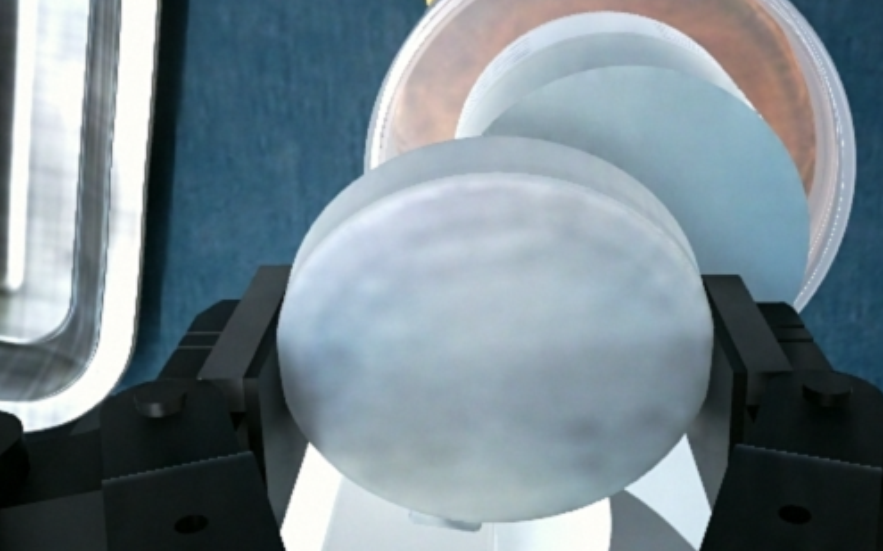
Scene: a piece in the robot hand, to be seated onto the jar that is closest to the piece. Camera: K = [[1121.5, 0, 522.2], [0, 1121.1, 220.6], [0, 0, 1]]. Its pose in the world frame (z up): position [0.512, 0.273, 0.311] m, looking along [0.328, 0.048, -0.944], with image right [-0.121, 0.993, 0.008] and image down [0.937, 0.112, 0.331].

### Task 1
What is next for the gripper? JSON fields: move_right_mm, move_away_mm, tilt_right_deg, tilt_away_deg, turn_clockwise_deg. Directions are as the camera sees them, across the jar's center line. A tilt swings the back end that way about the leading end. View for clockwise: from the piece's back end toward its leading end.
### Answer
{"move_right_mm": 17.3, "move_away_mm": -4.8, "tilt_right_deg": 0, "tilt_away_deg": -12, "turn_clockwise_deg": 0}
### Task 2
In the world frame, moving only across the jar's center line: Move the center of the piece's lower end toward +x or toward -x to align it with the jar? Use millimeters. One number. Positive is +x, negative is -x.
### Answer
-9
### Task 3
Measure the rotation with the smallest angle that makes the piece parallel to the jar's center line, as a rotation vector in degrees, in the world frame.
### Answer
[3, -12, 0]
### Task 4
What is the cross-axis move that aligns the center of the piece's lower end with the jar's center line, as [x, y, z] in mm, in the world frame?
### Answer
[-8.7, 15.8, 0.0]
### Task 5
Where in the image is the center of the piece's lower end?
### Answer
(496, 318)
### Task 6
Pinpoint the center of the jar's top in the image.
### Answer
(624, 248)
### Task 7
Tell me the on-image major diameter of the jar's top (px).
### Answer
373 px
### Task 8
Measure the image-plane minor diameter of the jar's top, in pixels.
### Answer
344 px
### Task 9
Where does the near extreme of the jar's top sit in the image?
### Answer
(609, 64)
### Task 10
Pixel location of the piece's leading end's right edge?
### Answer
(702, 297)
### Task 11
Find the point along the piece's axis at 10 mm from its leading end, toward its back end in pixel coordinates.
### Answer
(496, 368)
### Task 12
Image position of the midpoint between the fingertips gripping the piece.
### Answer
(497, 337)
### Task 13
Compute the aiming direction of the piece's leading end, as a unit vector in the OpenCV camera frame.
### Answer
[-0.03, -0.52, 0.85]
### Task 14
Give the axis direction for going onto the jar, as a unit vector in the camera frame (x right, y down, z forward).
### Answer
[-0.01, -0.33, 0.94]
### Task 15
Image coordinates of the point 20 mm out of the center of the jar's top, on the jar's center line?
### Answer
(641, 311)
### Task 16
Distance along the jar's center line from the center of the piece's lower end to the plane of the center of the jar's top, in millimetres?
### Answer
7 mm
